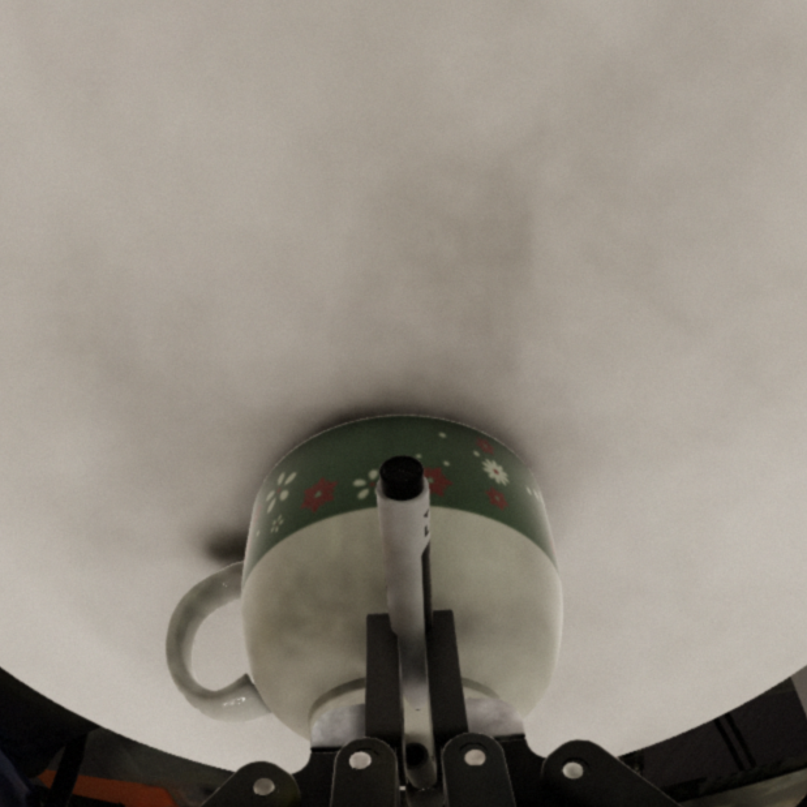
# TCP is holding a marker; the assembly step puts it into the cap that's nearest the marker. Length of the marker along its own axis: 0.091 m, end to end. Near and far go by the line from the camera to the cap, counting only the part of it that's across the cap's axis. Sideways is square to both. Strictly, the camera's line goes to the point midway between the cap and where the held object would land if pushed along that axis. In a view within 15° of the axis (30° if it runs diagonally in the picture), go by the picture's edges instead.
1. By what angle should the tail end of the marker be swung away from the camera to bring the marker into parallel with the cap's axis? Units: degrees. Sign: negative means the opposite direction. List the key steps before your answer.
Leading end at (417,709)
50 mm back along its center line: (410,606)
If it were straight, that would be at (374,607)
The difference has a component of 11.5 px nearer to the camera
At about 3.42 px/mm, that's 11.5 / 3.42 = 3.4 mm
Its tail end leans asin(3.4 / 50) = 4° that way, so its leading end points further from the camera
So: 4

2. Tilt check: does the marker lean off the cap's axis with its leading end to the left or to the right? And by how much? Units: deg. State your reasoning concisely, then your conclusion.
Leading end at (417,709)
50 mm back along its center line: (410,606)
If it were straight, that would be at (374,607)
The difference has a component of 33.2 px to the right
At about 4.41 px/mm, that's 33.2 / 4.41 = 7.5 mm
Its tail end leans asin(7.5 / 50) = 9° that way, so its leading end points to the left
So: left, 9 deg

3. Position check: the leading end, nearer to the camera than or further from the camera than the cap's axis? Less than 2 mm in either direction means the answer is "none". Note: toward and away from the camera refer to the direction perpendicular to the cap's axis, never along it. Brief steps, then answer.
Leading end at (417,709), cap at (413,755)
Gap along the axis ≈ 33.6 mm
Pushed straight in, it lands at (438,756)
Its miss has a component of 11.3 px nearer to the camera
Scale that way ≈ 2.69 px/mm
Offset = 11.3 / 2.69 = 4.2 mm
So: nearer

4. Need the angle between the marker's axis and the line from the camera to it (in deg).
28 deg

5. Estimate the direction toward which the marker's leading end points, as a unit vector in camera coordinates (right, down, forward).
[0.01, 0.77, 0.63]

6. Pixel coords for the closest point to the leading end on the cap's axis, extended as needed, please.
(389,708)

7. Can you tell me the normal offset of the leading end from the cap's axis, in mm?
8.4 mm
